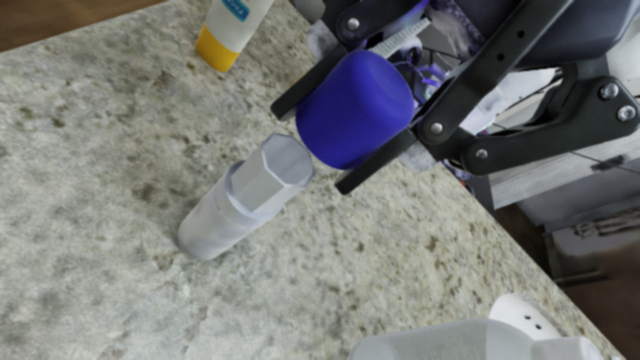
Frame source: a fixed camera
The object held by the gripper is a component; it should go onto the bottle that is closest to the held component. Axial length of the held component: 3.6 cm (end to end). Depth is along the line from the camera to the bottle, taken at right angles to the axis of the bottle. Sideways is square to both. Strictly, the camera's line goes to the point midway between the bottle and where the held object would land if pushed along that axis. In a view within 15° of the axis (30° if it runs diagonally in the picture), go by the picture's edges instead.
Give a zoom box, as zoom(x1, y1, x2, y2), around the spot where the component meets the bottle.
zoom(250, 30, 450, 230)
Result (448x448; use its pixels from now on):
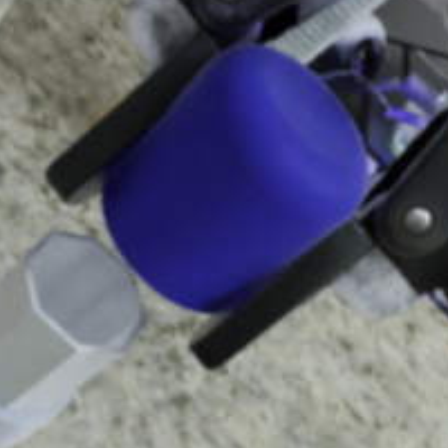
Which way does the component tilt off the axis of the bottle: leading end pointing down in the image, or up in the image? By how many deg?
2 deg down
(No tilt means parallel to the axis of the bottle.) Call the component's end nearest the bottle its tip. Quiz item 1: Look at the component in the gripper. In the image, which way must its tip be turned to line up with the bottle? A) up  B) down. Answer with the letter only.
A
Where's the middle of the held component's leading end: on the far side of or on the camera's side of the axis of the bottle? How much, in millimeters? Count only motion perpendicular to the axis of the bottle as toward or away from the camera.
8.1 mm to the far side
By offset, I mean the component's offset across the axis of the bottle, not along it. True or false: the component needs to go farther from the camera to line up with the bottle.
False
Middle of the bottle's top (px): (87, 289)
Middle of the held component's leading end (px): (178, 233)
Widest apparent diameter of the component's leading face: 183 px
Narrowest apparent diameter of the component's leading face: 107 px
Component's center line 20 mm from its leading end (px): (247, 171)
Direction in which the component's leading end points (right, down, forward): [-0.59, 0.45, 0.67]
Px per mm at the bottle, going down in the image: 4.8
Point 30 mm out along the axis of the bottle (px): (177, 211)
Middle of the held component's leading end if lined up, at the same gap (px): (148, 236)
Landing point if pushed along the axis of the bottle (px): (117, 284)
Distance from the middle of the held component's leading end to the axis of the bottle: 8.7 mm
